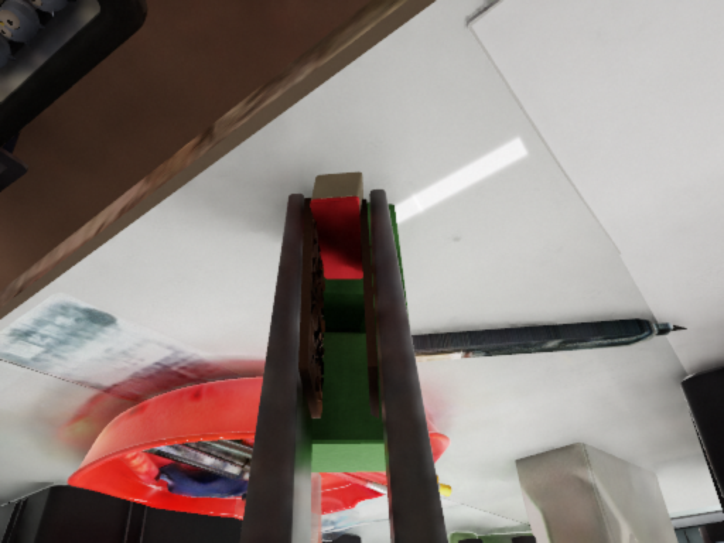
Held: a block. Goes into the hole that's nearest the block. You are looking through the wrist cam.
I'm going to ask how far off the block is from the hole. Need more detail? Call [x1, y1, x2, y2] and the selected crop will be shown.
[190, 140, 450, 400]
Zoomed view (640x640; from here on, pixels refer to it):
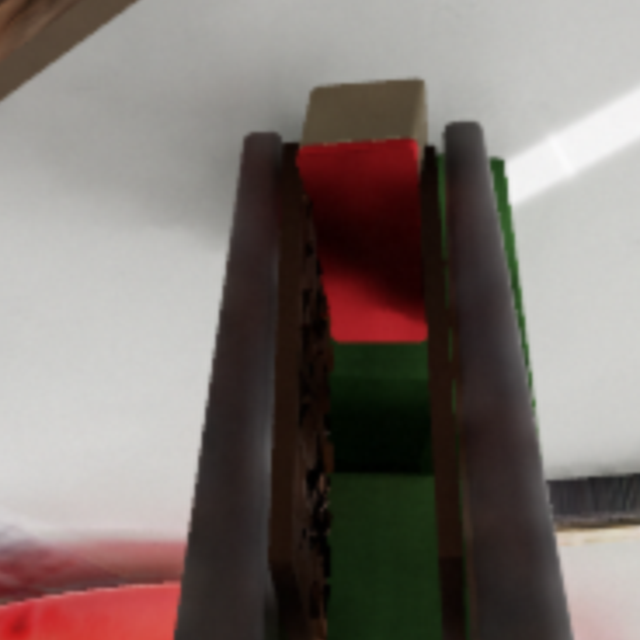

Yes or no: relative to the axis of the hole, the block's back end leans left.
yes

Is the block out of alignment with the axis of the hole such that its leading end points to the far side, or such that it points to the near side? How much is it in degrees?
4° to the far side

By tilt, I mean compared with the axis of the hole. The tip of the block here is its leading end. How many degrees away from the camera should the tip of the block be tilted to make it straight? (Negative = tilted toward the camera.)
-4°

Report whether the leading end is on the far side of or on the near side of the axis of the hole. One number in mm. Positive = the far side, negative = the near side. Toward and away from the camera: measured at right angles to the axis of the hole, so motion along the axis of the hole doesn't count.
8

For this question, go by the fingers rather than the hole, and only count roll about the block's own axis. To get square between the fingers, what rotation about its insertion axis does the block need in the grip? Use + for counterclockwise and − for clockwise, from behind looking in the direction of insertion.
8°

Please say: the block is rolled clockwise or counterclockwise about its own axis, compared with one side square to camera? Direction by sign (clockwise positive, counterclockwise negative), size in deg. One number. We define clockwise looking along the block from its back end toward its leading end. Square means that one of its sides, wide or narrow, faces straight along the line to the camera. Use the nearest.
13

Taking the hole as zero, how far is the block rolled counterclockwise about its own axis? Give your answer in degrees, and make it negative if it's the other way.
-9

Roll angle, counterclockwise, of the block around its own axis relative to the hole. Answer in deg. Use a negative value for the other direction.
-9
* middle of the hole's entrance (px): (383, 424)
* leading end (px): (383, 312)
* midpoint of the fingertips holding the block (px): (371, 219)
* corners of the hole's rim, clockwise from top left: (317, 375), (443, 380), (451, 476), (317, 472)
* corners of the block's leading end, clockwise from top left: (342, 278), (433, 282), (426, 347), (332, 342)
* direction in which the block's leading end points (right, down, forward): [0.05, 0.57, 0.82]
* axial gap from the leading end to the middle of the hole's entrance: 11 mm
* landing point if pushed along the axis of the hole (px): (372, 364)
